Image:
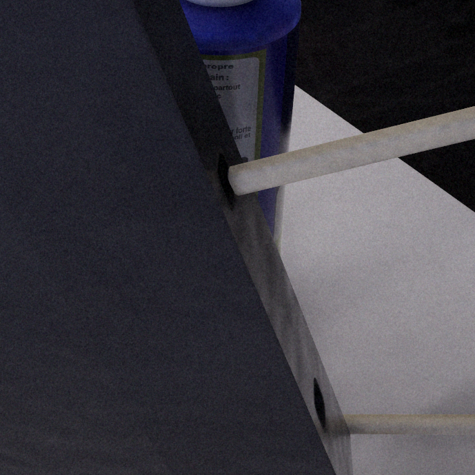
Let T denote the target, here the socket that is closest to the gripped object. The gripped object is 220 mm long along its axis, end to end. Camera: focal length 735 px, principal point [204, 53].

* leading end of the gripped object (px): [232, 181]
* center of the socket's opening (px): [226, 178]
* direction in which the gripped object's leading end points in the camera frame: [-0.92, 0.27, 0.28]
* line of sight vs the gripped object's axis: 73.3°
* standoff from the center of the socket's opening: 2 mm
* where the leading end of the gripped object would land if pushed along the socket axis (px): [223, 183]
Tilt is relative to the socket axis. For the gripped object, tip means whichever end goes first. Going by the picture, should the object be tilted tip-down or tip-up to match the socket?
tip-up
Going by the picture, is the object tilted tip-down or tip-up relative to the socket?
tip-down
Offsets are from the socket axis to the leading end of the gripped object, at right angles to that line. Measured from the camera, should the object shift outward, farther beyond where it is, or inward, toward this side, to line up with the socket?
Outward
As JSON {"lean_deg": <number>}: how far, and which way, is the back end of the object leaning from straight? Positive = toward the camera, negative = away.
{"lean_deg": 2.2}
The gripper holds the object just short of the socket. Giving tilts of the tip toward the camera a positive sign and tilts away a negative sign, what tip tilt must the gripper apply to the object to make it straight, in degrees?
+2.2°
